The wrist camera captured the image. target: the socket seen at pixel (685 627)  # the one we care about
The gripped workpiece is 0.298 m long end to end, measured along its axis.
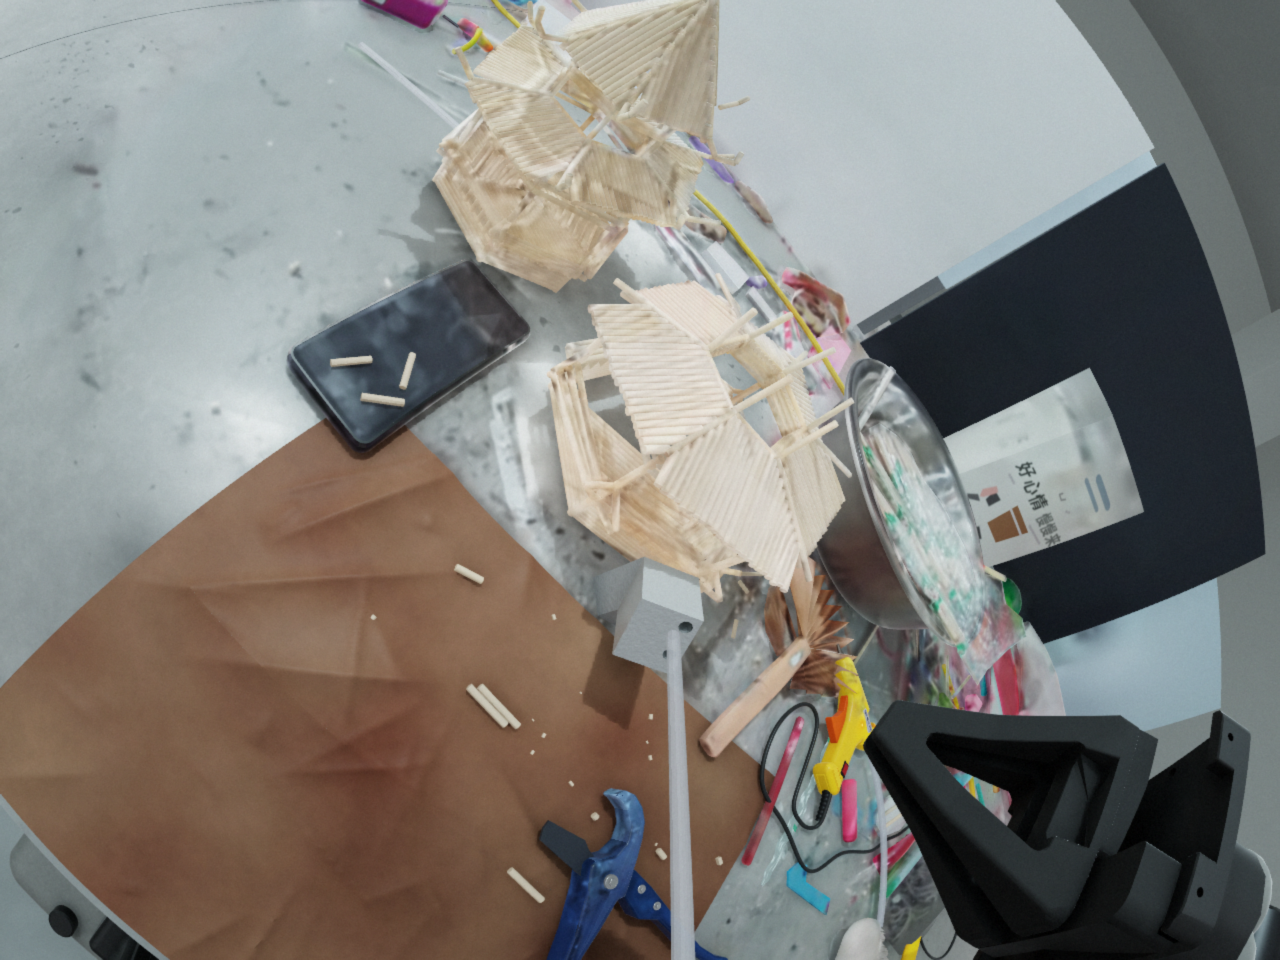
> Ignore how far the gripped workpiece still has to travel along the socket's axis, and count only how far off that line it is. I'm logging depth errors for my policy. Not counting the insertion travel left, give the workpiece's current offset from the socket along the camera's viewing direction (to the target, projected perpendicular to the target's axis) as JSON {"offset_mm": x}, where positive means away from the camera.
{"offset_mm": -3.5}
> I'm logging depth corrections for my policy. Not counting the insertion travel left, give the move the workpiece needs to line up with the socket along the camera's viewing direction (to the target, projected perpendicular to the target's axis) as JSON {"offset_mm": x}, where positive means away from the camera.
{"offset_mm": 3.5}
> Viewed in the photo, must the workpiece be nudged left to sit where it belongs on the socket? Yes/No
No
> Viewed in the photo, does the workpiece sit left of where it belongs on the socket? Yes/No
Yes
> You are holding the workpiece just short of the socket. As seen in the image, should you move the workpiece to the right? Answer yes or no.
Yes
